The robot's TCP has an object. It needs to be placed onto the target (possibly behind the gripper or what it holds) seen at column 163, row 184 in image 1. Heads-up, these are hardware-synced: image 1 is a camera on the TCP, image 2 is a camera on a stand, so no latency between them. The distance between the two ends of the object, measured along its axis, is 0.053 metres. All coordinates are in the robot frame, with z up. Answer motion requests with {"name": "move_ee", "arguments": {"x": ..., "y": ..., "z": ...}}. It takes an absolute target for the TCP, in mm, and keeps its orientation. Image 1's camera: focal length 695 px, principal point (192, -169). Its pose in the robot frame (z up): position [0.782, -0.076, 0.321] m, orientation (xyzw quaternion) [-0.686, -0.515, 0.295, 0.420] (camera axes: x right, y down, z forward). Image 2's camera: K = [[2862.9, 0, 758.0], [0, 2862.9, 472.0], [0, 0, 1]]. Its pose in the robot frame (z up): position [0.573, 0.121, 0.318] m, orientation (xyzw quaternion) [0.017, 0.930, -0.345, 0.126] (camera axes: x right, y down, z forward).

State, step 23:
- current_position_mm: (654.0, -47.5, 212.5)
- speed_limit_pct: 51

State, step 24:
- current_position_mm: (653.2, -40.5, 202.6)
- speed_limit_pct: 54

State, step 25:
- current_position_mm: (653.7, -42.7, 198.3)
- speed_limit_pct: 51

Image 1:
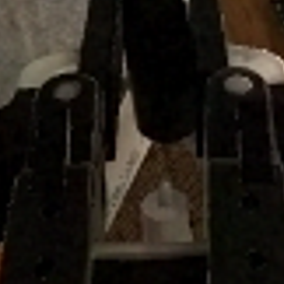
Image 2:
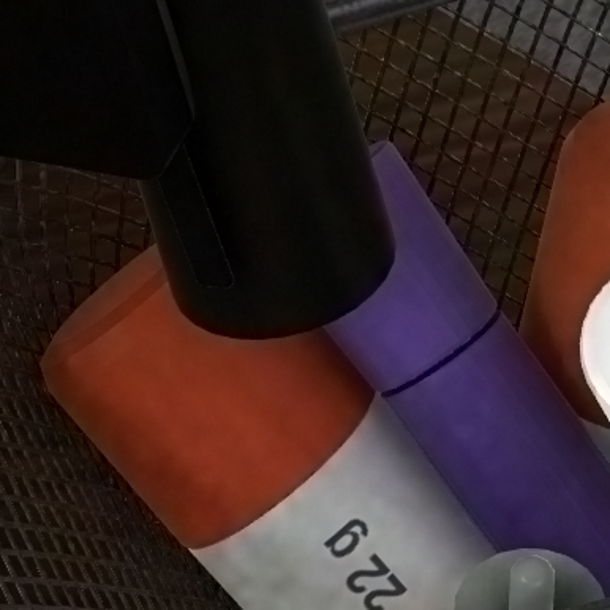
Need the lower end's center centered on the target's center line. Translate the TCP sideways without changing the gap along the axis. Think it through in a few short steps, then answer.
Now at (653.7, -42.7, 198.3)
Move by (-7.9, 0.8, 0.0)
x: 653.7 - 7.9 = 645.8
y: -42.7 + 0.8 = -41.9
z: 198.3 + 0.0 = 198.3
Final answer: {"name": "move_ee", "arguments": {"x": 645.8, "y": -41.9, "z": 198.3}}
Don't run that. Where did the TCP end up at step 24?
(653.2, -40.5, 202.6)
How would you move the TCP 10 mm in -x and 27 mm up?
{"name": "move_ee", "arguments": {"x": 643.7, "y": -42.7, "z": 225.3}}
